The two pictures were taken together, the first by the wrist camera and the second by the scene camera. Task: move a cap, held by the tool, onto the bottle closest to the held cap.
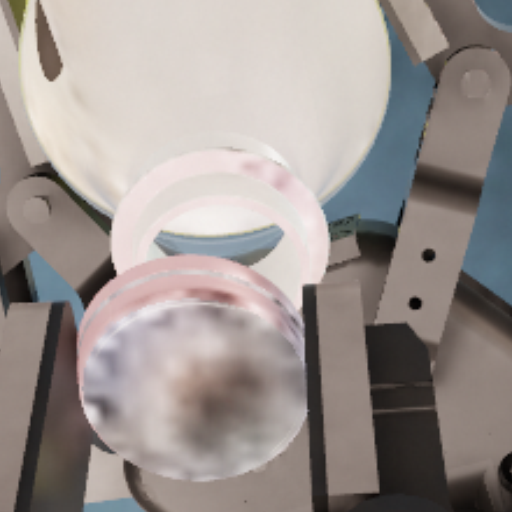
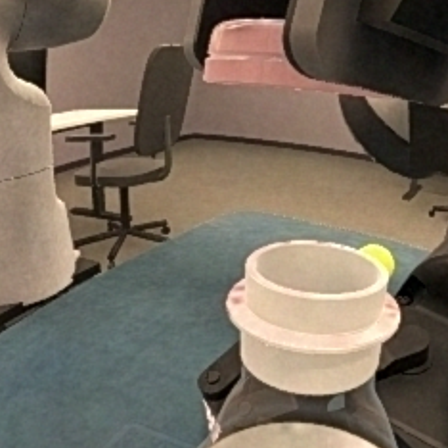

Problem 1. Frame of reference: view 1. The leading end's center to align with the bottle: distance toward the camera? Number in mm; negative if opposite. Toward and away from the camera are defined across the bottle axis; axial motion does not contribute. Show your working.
View 1: leading end at [193, 353], bottle at [222, 274]
View 2: leading end at [304, 86], bottle at [317, 264]
Let g be the gap along the axis, d the offset away from view 1's camera, and s the offset to the right in view 1
s ≈ -3.3 mm
In view 1 it looks 9.6 mm out along the axis: 0.53 g + 0.85 d + 0.01 s = 9.6
In view 2 it looks 25.2 mm out along the axis: 0.92 g + 0.18 d + 0.34 s = 25.2
Solving: g = 30.1 mm, d = -7.4 mm
Final answer: -7.4
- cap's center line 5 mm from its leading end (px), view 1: [191, 377]
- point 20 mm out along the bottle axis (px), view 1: [219, 356]
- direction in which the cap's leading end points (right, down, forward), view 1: [0.06, -0.59, 0.80]
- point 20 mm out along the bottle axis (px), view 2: [330, 149]
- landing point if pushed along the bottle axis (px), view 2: [287, 277]
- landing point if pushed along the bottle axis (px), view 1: [199, 229]
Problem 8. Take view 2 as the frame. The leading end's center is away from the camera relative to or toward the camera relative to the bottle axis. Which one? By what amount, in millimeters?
6.1 mm toward
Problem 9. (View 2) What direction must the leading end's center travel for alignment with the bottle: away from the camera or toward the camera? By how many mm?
6.1 mm away
